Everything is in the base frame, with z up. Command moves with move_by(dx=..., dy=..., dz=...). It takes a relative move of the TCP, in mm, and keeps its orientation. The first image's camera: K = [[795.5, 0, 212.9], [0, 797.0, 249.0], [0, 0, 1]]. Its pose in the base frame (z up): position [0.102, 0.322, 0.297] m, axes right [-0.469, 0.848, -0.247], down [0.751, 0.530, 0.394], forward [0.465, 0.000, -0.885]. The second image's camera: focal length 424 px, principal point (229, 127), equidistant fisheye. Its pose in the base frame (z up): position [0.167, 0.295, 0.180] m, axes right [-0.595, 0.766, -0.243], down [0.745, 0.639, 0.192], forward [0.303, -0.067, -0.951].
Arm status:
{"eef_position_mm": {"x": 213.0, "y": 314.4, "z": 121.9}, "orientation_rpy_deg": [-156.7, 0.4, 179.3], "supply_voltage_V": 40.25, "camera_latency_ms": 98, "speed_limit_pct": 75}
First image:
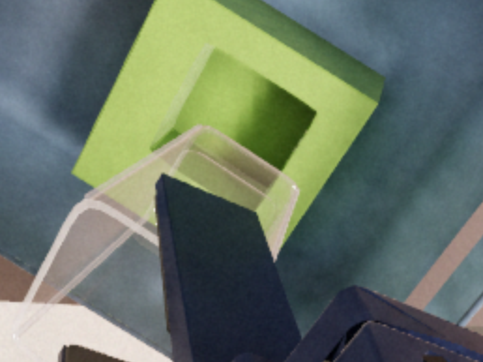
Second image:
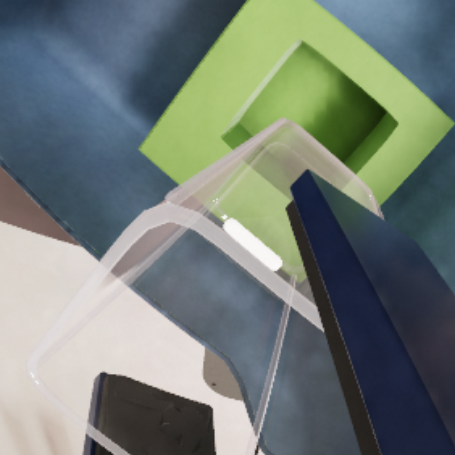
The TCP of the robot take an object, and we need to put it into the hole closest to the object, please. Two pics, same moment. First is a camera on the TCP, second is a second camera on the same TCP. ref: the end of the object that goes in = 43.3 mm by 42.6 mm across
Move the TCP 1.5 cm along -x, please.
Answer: move_by(dx=-15.0, dy=0.0, dz=0.0)

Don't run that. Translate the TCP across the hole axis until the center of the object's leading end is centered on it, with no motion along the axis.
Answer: move_by(dx=-19.3, dy=-10.0, dz=0.0)

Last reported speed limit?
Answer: 75%
